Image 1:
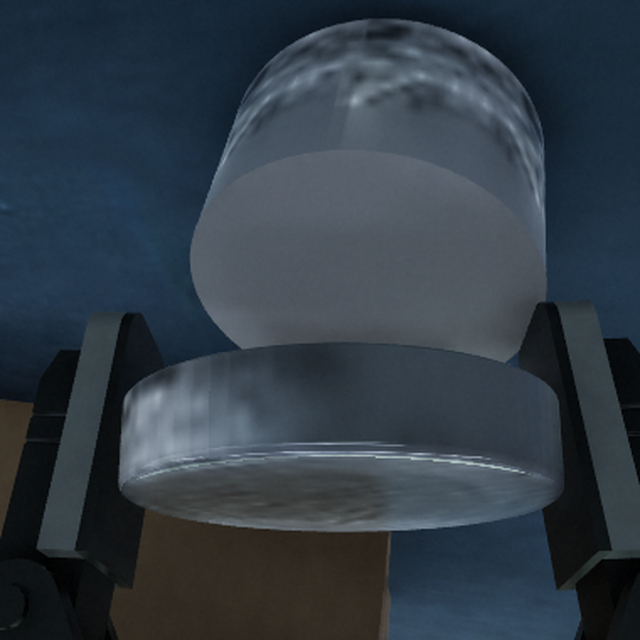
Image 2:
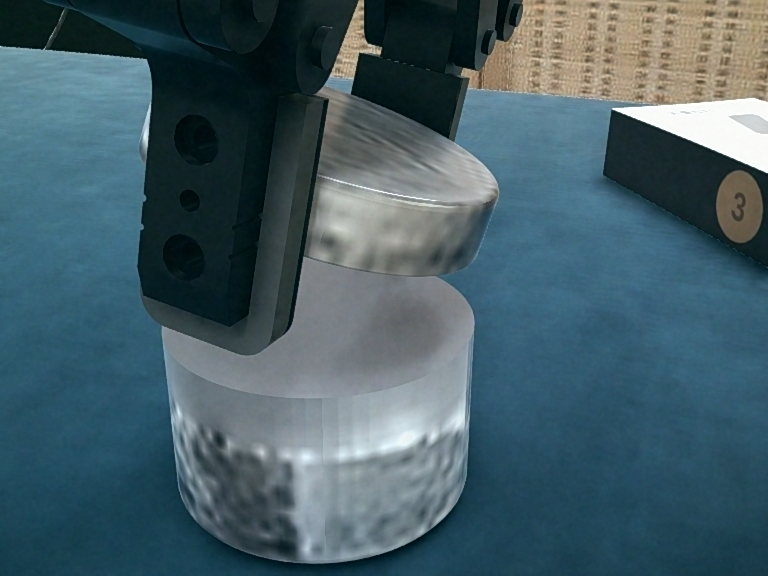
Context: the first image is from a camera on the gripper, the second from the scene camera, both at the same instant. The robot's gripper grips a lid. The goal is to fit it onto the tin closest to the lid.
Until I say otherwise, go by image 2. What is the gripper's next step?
Tilt the lid's back end 19° to the left, pivoting on its leading end. Then guide it straight on.

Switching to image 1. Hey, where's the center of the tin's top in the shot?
[361, 294]

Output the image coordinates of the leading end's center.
[337, 418]

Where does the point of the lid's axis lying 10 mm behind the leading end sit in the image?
[337, 486]

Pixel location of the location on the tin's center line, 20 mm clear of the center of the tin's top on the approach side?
[344, 393]

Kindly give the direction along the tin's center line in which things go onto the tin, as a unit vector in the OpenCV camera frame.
[0.18, -0.79, 0.59]

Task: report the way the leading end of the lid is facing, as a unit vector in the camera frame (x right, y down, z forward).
[0.01, -0.94, 0.35]

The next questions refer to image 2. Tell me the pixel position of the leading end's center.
[314, 191]

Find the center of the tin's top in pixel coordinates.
[319, 315]

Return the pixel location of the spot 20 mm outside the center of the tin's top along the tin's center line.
[316, 215]

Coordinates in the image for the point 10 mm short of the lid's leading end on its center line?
[331, 138]

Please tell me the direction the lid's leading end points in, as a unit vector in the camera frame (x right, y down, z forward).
[-0.33, 0.86, 0.38]

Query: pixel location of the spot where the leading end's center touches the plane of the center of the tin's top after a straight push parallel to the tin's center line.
[318, 316]

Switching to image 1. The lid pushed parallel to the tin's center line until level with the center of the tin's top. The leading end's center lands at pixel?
[358, 293]

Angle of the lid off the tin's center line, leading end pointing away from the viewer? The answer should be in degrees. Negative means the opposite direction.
-16

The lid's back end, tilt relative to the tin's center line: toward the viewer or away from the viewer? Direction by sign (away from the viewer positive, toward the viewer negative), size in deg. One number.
16
